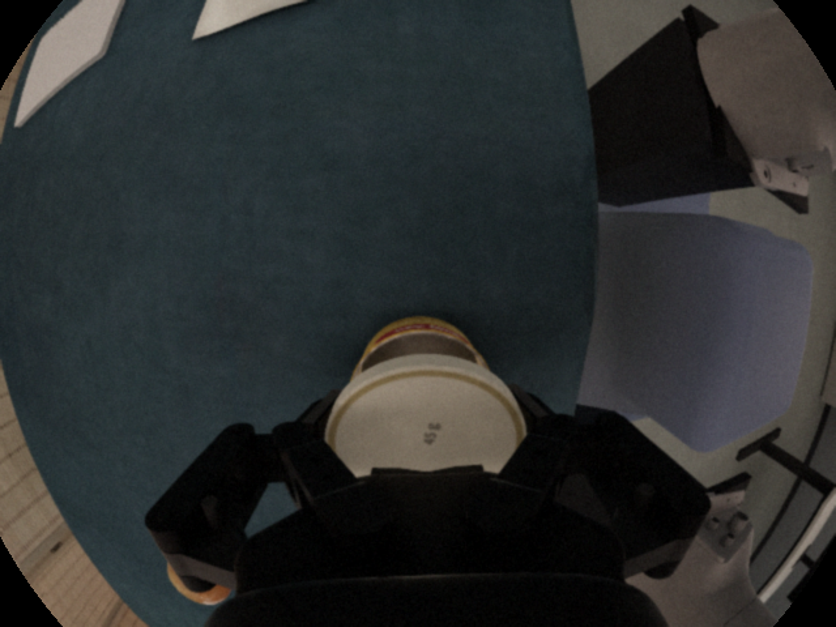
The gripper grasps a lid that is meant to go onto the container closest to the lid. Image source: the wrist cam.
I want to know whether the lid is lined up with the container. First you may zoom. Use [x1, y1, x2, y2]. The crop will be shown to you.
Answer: [250, 300, 570, 620]
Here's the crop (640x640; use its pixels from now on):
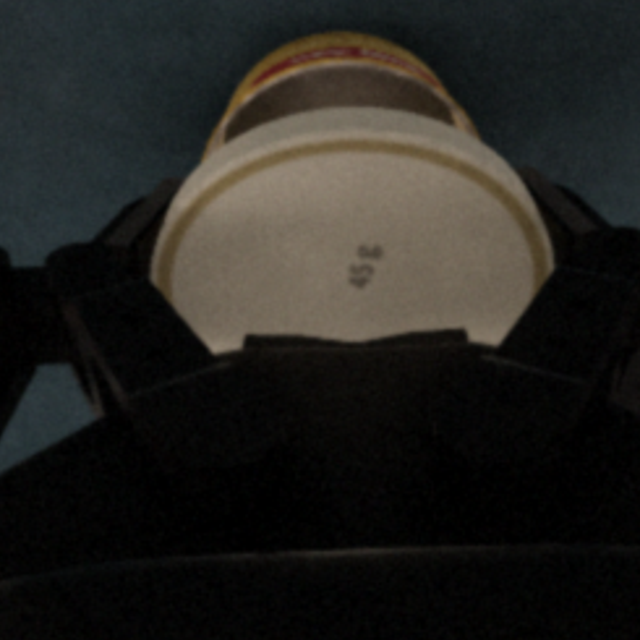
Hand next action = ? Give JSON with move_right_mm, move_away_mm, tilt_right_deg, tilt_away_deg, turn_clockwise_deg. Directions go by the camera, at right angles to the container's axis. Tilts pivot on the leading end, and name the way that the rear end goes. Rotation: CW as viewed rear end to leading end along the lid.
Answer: {"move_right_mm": 0.0, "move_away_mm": -0.3, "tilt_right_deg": 2, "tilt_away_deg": -8, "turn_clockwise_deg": 0}
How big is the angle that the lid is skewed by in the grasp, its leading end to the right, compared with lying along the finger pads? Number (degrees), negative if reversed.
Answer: 0
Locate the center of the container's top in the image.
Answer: [345, 203]
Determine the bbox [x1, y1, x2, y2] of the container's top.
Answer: [197, 59, 491, 321]
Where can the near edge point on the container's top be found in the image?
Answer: [332, 58]
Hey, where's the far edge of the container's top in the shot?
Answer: [356, 322]
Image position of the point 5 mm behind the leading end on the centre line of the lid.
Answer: [353, 296]
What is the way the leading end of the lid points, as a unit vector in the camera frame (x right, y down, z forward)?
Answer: [-0.01, -0.32, 0.95]
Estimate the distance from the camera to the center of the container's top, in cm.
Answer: 15.9 cm
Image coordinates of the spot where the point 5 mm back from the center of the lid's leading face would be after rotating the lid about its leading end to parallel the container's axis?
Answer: [353, 293]
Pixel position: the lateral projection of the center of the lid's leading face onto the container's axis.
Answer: [352, 277]
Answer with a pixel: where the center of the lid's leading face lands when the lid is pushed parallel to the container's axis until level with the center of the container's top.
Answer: [345, 204]
